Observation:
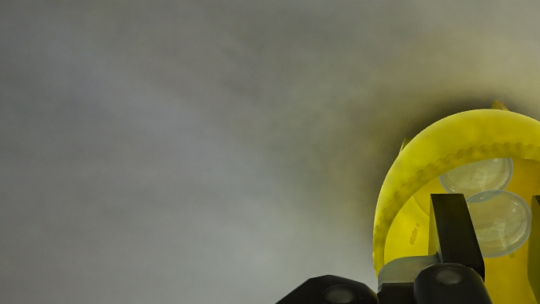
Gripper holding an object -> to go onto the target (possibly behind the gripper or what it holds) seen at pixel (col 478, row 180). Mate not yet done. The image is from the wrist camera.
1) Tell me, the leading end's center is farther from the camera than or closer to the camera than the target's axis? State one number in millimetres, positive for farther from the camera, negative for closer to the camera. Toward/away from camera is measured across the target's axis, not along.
-2
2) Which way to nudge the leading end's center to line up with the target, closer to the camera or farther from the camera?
farther
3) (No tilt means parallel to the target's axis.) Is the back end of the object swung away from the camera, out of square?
Yes
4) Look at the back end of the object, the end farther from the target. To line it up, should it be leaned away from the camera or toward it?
Toward it
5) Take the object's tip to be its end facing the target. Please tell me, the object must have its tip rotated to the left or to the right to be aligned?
To the left.
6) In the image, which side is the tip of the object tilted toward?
Right
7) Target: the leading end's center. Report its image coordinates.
(490, 216)
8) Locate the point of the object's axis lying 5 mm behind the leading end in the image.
(493, 231)
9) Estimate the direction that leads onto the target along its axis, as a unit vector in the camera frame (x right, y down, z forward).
[-0.04, -0.48, 0.88]
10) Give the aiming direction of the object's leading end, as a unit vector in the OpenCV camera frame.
[-0.02, -0.62, 0.79]
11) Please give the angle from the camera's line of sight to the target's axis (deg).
35.2 deg
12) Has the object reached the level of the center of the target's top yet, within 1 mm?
no
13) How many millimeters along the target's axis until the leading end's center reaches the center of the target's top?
19 mm
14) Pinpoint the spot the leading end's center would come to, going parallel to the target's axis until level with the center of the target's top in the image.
(478, 172)
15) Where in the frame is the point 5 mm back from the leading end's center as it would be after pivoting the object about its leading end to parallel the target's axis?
(494, 229)
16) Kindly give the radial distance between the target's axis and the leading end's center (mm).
3 mm
